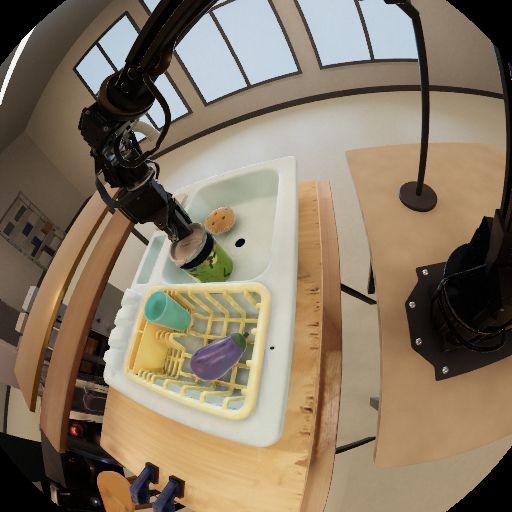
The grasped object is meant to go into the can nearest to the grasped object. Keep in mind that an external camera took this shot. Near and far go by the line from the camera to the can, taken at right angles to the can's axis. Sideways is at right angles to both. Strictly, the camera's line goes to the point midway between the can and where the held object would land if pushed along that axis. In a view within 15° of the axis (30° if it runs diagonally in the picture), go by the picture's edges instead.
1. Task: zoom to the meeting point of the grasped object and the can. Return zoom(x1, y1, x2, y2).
zoom(150, 190, 250, 290)
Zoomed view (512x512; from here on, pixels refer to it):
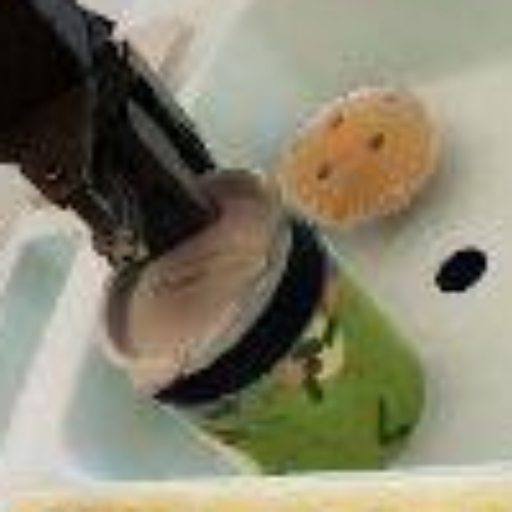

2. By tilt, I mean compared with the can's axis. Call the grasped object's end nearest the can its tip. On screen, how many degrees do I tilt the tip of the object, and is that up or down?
3°, down

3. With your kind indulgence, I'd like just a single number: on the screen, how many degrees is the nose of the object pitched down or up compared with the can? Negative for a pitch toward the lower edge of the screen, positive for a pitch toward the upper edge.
+3°

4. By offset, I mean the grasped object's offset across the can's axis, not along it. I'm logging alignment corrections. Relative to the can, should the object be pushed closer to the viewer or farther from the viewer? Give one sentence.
It should be pushed closer to the viewer.

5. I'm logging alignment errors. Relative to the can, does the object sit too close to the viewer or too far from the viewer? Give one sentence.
It sits too far from the viewer.

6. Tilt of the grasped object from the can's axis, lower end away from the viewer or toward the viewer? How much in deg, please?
1° toward
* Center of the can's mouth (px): (229, 307)
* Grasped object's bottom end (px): (204, 284)
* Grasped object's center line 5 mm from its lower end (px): (192, 274)
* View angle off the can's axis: 53°
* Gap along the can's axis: 6 mm
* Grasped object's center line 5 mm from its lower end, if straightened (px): (193, 273)
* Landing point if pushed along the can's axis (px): (216, 297)
